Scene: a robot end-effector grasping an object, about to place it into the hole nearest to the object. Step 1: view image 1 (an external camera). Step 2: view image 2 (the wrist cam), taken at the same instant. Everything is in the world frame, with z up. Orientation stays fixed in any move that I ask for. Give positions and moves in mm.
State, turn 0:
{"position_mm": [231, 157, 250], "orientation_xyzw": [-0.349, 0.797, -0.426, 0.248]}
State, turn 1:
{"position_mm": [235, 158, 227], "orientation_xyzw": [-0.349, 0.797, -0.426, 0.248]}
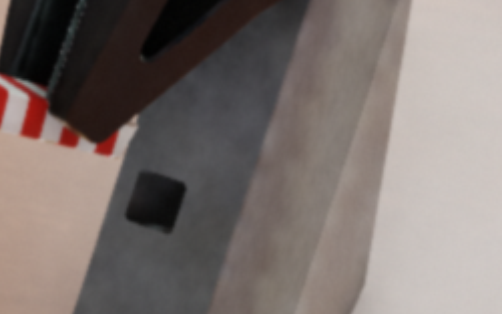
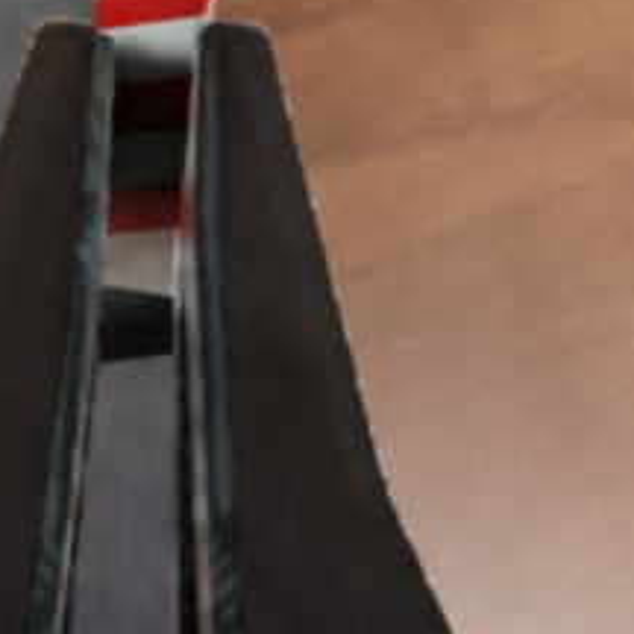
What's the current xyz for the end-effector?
[235, 158, 227]

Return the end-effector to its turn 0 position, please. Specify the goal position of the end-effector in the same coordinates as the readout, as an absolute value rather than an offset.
[231, 157, 250]
